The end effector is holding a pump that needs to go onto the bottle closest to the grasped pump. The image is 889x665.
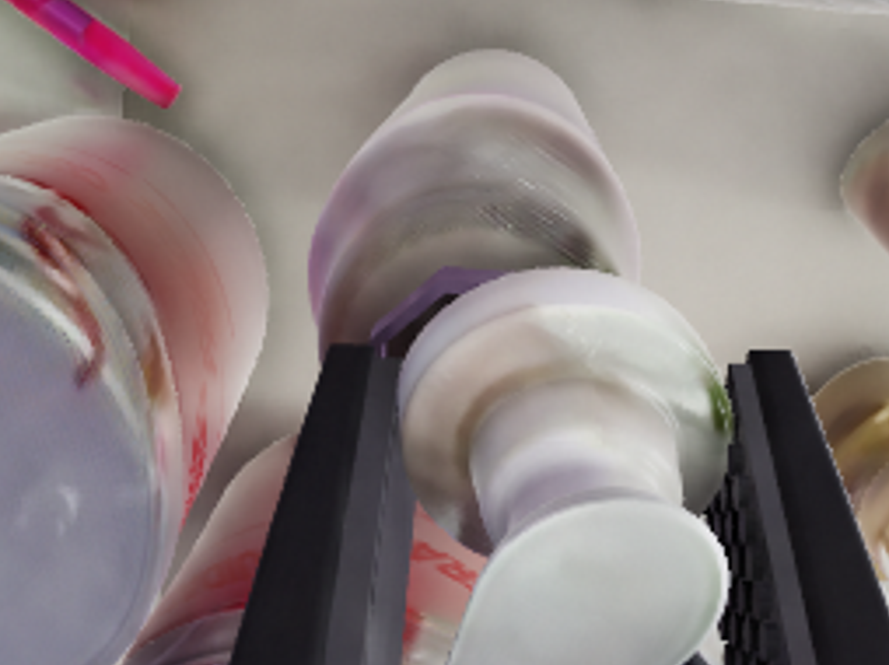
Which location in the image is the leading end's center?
[556, 406]
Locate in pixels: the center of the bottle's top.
[480, 392]
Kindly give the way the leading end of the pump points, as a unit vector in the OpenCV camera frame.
[-0.11, -0.48, 0.87]
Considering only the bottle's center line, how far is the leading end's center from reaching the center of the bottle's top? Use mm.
11.6 mm
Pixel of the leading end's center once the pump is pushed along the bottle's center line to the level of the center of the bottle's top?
[550, 362]
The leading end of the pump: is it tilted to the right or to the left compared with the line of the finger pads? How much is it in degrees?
3 deg left
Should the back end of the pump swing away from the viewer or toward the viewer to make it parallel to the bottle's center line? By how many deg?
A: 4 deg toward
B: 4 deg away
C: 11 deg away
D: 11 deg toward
D
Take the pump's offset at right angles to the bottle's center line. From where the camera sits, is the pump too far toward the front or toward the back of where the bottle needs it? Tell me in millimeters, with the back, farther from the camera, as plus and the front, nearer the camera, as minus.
-2.9 mm
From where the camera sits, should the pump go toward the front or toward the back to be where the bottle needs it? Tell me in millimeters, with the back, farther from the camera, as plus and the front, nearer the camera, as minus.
+2.9 mm
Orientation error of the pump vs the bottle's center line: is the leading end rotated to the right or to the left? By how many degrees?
0 deg
